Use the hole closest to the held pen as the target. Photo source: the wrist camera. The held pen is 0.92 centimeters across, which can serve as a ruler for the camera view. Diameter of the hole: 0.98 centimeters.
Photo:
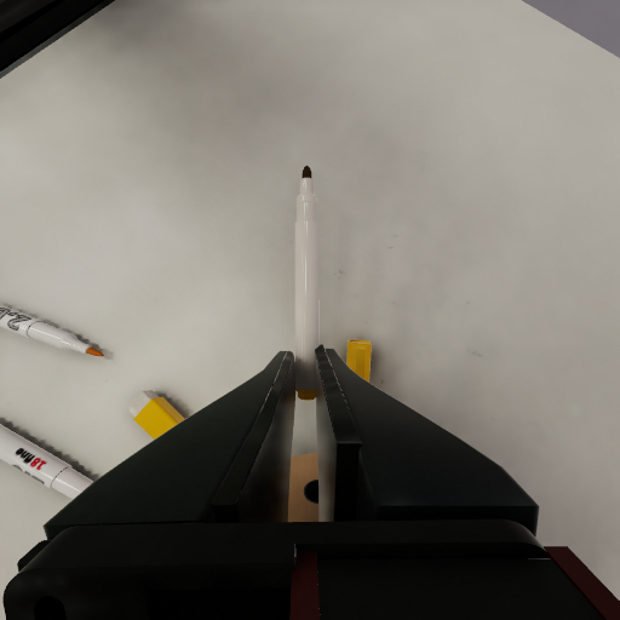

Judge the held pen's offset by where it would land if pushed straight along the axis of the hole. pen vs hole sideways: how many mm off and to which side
3.6 mm, left
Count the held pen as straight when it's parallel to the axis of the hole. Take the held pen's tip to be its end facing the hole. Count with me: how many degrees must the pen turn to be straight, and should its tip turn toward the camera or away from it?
10.9 degrees, away from the camera.
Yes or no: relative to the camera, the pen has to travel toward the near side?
Yes
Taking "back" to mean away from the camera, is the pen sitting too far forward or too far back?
too far back
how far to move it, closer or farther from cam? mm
closer, 8.2 mm
